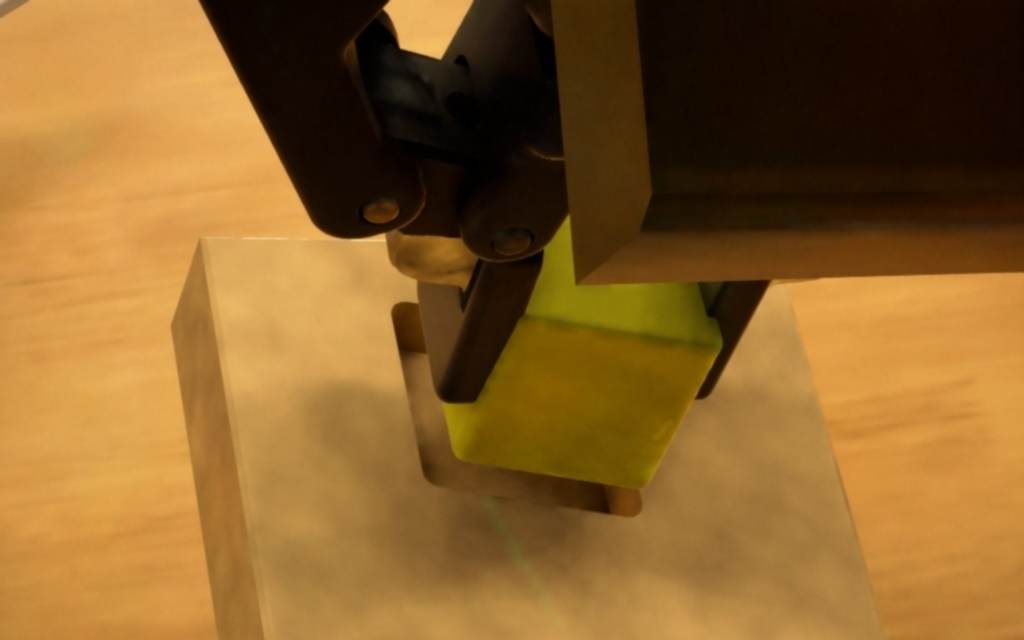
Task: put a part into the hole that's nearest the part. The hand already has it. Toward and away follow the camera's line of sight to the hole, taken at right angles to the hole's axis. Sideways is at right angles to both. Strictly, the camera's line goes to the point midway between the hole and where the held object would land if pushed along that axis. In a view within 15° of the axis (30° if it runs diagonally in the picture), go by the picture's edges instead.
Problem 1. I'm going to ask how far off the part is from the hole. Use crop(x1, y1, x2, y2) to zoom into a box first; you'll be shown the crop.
crop(210, 140, 710, 640)
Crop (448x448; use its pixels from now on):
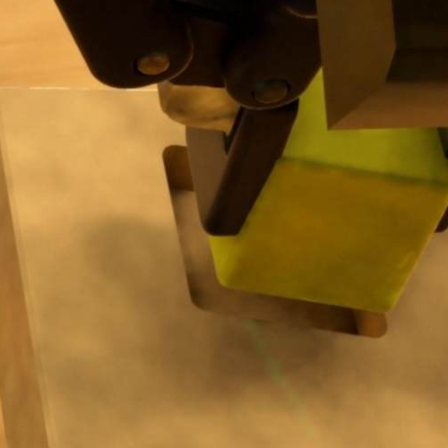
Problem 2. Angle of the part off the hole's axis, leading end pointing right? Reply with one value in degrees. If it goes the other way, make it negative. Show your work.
Leading end at [289, 227]
20 mm back along its center line: [324, 152]
If it were straight, that would be at [326, 153]
The difference has a component of 2.4 px left
At about 6.6 px/mm, that's 2.4 / 6.6 = 0.4 mm
Its back end leans asin(0.4 / 20) = 1° that way, so its leading end points right
So: 1
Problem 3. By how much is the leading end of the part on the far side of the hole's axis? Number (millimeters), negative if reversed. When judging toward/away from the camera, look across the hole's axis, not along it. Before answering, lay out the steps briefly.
Leading end at [289, 227], hole at [274, 240]
Gap along the axis ≈ 8.6 mm
Pushed straight in, it lands at [274, 257]
Its miss has a component of 15.4 px towards the camera
Scale that way ≈ 4.93 px/mm
Offset = 15.4 / 4.93 = 3.1 mm
So: -3.1
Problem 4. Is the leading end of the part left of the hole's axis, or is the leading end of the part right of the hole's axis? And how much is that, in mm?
Right, 1.4 mm
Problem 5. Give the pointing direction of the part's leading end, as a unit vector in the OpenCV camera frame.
[-0.26, 0.59, 0.77]
